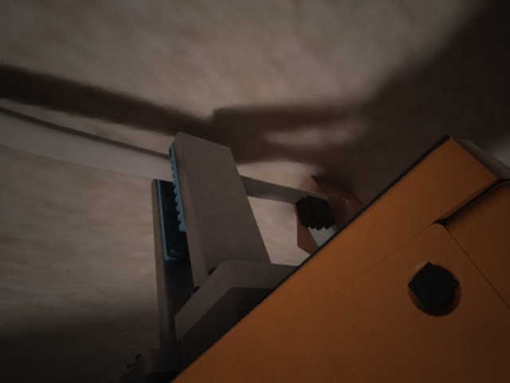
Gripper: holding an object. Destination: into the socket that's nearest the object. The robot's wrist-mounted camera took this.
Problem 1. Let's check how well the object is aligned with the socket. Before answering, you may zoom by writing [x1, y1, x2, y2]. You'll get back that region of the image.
[230, 120, 400, 290]
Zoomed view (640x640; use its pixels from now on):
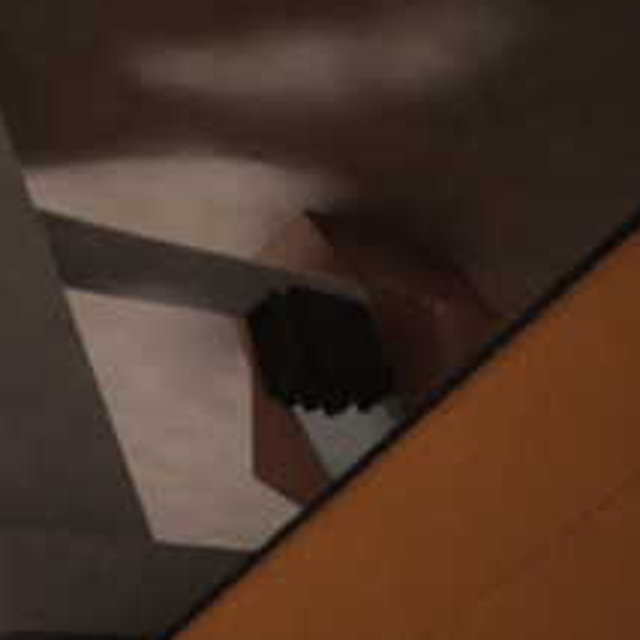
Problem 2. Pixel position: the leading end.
(369, 355)
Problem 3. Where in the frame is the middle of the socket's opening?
(341, 398)
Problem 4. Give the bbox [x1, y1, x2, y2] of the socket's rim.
[277, 312, 413, 486]
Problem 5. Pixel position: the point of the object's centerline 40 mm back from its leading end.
(157, 305)
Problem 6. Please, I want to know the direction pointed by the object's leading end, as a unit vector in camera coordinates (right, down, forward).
[0.81, 0.20, 0.55]
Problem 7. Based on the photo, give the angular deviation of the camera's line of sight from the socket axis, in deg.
37°
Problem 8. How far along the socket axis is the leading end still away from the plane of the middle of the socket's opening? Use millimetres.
4.4 mm
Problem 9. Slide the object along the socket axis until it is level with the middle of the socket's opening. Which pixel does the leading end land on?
(387, 360)
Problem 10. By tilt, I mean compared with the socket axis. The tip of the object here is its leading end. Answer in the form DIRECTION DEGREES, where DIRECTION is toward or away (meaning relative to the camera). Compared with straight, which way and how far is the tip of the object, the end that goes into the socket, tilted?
toward 7
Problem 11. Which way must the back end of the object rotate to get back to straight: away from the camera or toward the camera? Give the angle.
Toward the camera, 7°
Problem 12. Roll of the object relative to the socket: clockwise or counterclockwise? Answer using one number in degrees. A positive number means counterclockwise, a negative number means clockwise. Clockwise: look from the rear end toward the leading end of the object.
-7
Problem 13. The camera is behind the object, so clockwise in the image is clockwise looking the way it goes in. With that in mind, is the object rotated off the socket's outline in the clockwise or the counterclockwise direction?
It's rotated off in the clockwise direction.
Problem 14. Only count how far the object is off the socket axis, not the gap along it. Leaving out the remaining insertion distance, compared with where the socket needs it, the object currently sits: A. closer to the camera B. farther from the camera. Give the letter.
A
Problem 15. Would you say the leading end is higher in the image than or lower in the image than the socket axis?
Higher
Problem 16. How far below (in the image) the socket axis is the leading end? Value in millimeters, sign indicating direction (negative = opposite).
-7.2
